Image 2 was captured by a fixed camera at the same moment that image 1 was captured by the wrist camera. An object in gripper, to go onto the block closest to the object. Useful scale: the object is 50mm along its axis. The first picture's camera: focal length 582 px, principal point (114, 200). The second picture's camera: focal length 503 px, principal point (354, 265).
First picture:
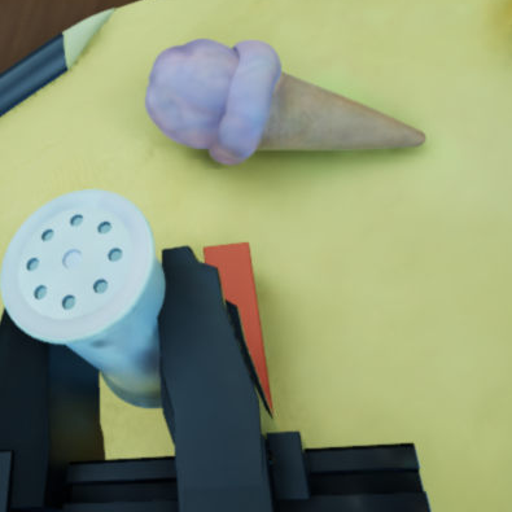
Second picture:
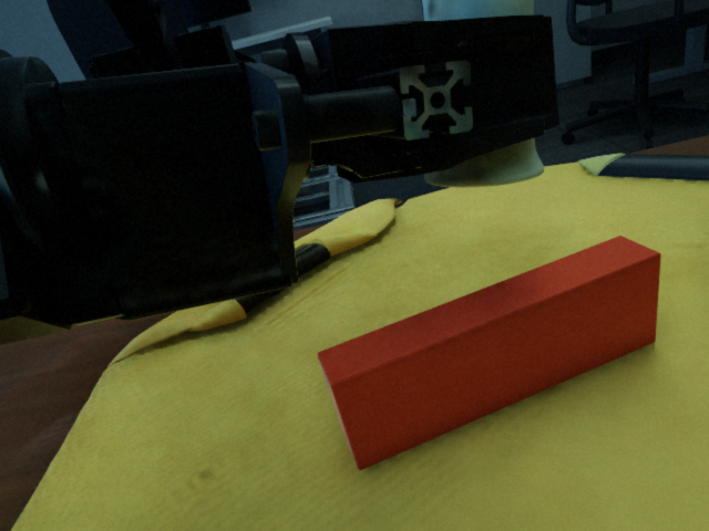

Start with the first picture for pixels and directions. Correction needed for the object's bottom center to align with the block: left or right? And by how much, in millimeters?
right, 20 mm

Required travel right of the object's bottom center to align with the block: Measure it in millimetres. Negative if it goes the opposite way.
20

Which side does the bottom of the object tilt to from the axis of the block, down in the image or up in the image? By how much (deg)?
down, 9 deg

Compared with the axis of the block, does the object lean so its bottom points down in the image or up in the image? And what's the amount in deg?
down, 9 deg

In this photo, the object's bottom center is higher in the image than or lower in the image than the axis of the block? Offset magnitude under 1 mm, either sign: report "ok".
higher

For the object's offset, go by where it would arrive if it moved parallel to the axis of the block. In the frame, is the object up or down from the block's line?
It's up from the line in the frame.

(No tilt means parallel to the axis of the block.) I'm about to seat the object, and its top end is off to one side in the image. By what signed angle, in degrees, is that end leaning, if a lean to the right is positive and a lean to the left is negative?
-7°

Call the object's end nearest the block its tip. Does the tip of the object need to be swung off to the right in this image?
No.

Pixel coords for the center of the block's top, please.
(245, 399)

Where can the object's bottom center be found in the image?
(155, 345)

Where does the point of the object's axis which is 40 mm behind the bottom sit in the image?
(93, 281)

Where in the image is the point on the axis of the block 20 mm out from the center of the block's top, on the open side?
(243, 392)

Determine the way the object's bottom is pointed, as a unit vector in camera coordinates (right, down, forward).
[0.35, 0.50, 0.79]

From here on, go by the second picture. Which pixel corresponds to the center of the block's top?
(491, 301)

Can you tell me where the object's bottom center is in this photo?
(482, 176)

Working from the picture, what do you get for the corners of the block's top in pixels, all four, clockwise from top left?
(315, 351), (620, 234), (663, 252), (329, 385)

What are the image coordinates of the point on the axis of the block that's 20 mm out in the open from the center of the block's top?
(482, 227)

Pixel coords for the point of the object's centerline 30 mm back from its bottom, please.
(478, 51)

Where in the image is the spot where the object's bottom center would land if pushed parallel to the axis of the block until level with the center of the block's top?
(491, 255)

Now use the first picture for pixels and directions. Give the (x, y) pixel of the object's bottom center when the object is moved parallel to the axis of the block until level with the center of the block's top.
(169, 359)
